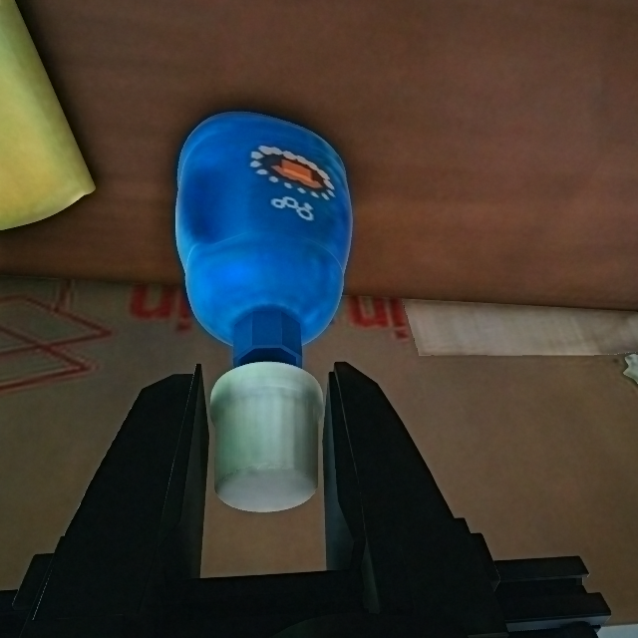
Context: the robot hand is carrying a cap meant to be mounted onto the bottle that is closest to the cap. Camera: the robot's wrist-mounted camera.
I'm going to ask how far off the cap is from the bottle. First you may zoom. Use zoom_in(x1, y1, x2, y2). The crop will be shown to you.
zoom_in(110, 210, 450, 550)
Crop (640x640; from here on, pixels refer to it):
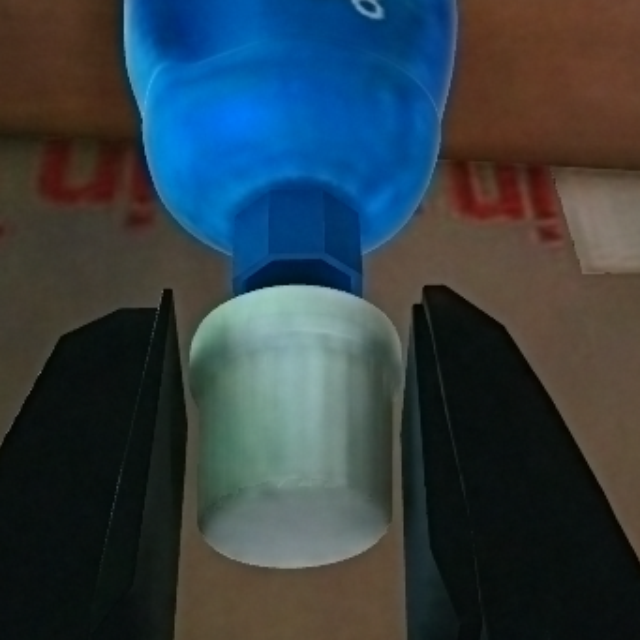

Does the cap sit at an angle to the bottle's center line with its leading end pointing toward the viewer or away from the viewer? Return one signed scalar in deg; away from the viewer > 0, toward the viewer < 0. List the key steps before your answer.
If it were straight, the cap would be seen about 56° from end-on
It's seen about 54° from end-on
Its rear end leans 56 - 54 = 2° toward the viewer, so its leading end points away from the viewer
So: 2

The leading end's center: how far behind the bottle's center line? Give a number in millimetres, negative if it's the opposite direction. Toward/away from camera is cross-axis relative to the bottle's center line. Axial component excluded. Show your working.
Leading end at x=297, y=347, bottle at x=298, y=293
Gap along the axis ≈ 17.8 mm
Pushed straight on, it lands at x=296, y=239
Its miss has a component of 54.1 px toward the viewer
Scale that way ≈ 4.34 px/mm
Offset = 54.1 / 4.34 = 12.5 mm
So: -12.5

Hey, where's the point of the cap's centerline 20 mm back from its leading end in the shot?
x=296, y=497

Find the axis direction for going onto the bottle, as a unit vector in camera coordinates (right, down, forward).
[-0.08, -0.73, 0.68]

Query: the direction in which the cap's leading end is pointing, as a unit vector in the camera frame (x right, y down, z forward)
[-0.08, -0.70, 0.71]

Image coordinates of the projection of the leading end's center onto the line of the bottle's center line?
x=299, y=398

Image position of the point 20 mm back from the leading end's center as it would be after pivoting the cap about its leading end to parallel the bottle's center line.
x=297, y=501
